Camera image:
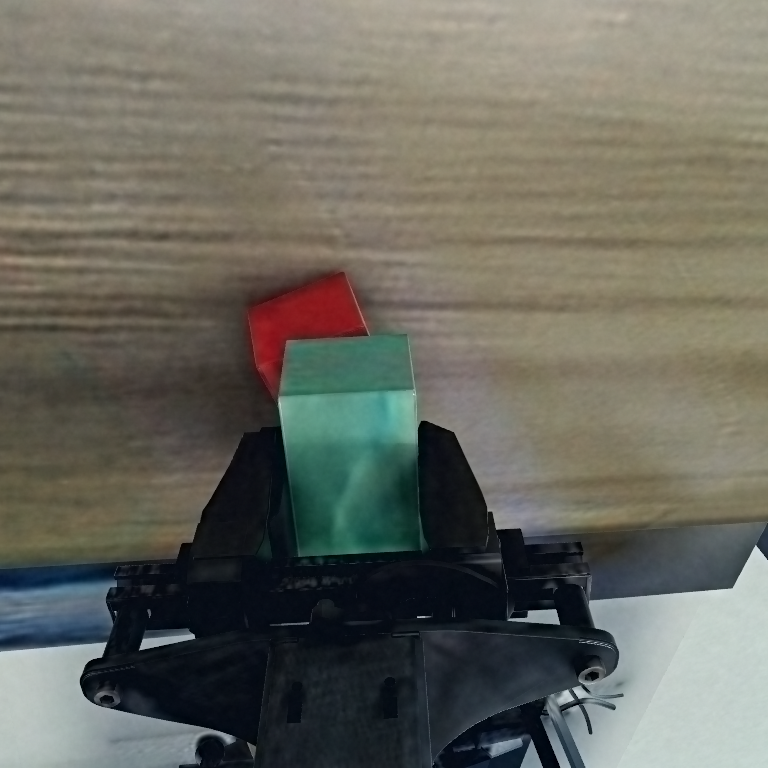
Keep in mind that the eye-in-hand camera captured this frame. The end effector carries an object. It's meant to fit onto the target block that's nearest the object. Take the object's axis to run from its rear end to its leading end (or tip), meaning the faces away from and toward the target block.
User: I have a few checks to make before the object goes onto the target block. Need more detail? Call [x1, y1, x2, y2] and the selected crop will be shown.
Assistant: [150, 200, 580, 630]
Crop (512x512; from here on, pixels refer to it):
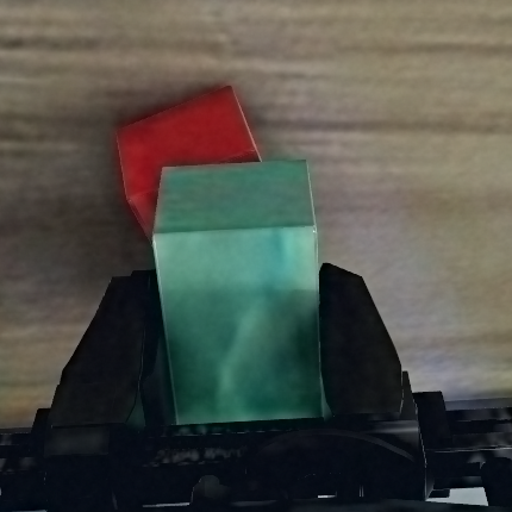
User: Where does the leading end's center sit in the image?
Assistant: [244, 283]
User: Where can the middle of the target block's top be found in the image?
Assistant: [238, 272]
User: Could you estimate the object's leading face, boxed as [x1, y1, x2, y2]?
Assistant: [161, 157, 316, 394]
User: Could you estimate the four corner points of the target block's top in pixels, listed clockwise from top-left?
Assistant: [124, 200], [255, 146], [334, 334], [223, 379]
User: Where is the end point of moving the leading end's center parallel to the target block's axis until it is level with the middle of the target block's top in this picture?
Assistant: [238, 263]
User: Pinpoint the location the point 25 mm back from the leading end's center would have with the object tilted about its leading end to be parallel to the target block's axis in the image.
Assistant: [266, 360]
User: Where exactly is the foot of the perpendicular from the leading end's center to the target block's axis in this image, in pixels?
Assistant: [244, 293]
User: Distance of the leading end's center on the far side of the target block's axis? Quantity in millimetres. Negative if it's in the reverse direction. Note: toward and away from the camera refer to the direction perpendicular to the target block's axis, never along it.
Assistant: -3
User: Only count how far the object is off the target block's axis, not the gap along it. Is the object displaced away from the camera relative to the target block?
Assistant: No
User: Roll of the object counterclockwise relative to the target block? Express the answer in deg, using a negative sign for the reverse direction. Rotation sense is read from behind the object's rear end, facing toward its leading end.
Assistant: -17
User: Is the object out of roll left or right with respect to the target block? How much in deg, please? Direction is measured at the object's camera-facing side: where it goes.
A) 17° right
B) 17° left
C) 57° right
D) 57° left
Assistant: A
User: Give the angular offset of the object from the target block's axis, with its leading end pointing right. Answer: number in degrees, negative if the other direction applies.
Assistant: 8
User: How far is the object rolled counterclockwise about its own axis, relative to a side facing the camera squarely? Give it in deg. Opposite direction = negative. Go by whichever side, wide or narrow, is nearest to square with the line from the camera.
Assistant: 4
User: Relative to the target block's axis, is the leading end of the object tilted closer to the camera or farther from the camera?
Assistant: farther
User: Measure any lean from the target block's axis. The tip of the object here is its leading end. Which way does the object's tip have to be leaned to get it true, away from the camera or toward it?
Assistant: Toward
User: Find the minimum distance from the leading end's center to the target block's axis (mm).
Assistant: 3 mm
